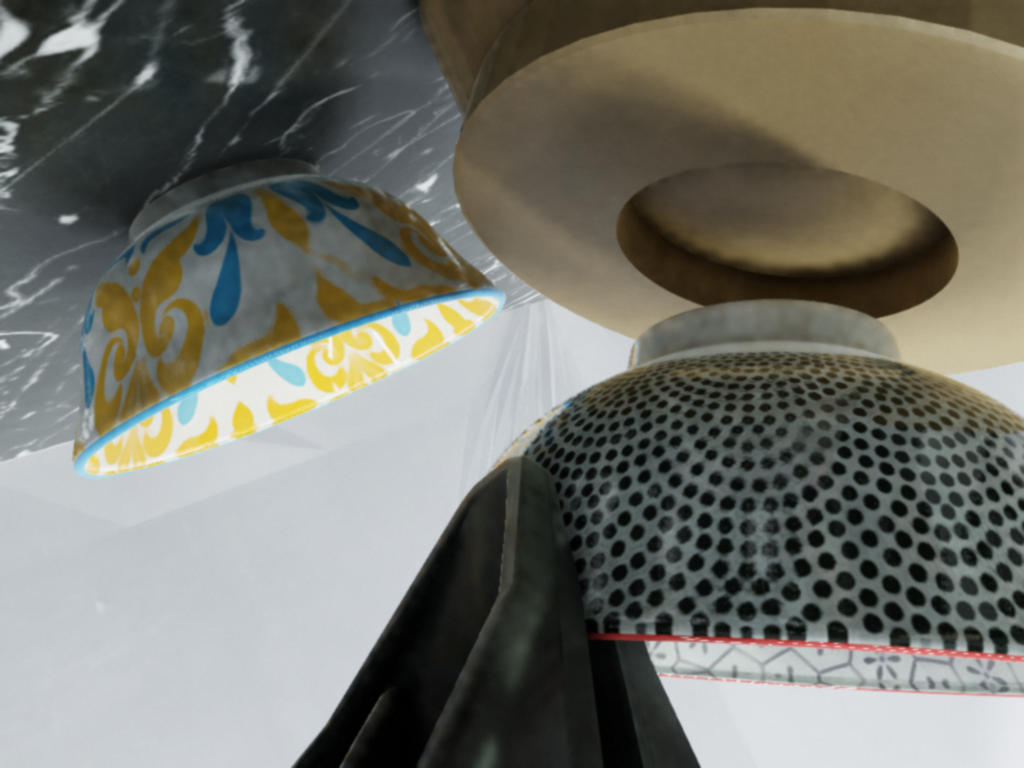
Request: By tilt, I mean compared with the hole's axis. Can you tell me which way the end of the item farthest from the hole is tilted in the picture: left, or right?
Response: Right
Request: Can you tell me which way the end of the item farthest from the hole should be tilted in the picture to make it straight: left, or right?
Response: Left
